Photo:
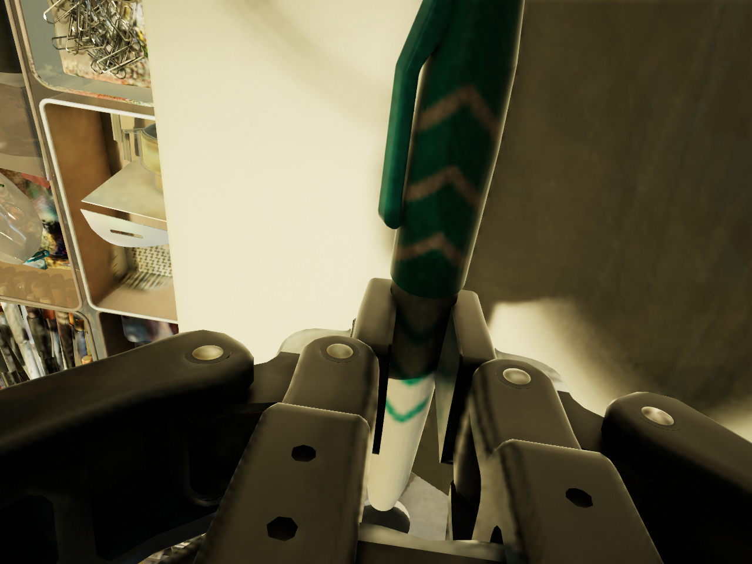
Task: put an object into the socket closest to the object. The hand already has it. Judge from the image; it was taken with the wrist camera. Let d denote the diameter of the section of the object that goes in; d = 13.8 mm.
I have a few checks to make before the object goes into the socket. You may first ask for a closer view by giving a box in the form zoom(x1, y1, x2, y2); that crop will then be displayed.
zoom(260, 354, 470, 564)
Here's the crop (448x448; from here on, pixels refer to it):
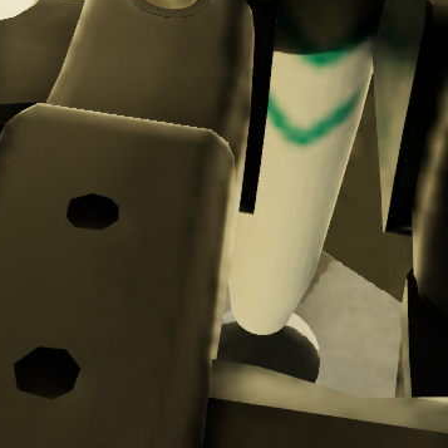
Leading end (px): (260, 307)
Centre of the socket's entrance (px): (256, 360)
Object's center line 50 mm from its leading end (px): (309, 67)
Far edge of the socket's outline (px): (246, 305)
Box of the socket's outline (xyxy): [192, 303, 320, 423]
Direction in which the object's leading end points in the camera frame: [-0.10, 0.80, 0.59]
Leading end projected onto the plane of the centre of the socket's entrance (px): (262, 317)

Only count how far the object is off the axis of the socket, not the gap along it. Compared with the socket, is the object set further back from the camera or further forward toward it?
Further back

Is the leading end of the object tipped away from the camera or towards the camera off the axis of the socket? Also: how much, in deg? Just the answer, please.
Away, 5 deg

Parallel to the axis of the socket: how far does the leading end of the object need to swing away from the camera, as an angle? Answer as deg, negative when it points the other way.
-5

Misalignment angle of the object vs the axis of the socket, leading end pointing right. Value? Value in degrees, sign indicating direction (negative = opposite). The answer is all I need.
-12

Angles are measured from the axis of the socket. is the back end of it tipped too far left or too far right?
right
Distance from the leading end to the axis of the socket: 0.66 cm
